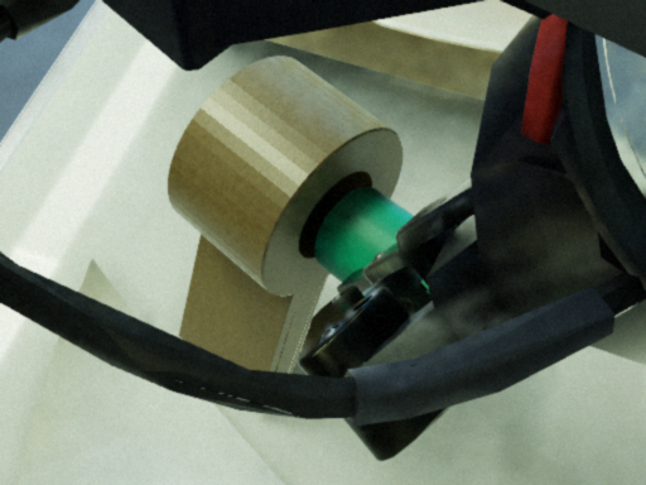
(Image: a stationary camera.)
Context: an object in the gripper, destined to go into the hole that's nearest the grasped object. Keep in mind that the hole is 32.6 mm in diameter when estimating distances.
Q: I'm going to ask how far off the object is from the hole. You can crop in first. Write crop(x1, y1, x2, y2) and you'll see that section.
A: crop(230, 120, 440, 330)
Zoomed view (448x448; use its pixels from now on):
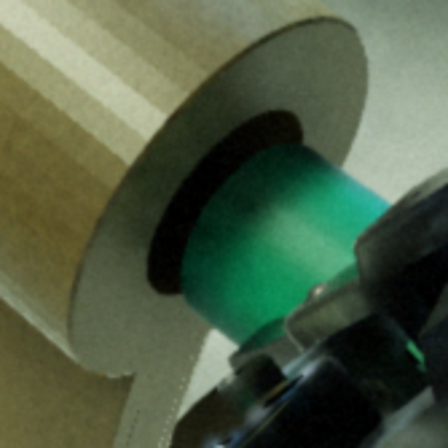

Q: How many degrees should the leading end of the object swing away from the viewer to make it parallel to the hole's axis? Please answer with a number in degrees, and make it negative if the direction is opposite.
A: -9

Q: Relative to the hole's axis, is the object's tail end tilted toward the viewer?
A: Yes

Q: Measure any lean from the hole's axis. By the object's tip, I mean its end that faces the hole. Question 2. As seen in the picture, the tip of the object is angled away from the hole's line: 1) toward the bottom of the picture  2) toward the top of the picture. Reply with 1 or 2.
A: 1

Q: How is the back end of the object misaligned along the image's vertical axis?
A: Tilted up

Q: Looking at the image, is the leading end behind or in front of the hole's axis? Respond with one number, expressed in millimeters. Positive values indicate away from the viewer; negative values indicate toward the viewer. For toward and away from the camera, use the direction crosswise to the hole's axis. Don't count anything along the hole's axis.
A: 3.8

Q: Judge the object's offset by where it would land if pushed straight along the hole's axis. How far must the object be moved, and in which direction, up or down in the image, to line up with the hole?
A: 0.6 mm up

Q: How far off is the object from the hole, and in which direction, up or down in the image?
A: 0.6 mm down
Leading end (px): [252, 230]
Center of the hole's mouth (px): [226, 203]
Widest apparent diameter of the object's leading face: 201 px
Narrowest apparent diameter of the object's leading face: 105 px
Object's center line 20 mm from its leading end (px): [350, 301]
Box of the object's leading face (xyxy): [178, 141, 323, 317]
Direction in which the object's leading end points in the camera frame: [-0.68, -0.50, 0.53]
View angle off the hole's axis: 66°
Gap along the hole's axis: 4.2 mm
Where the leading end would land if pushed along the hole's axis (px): [231, 213]
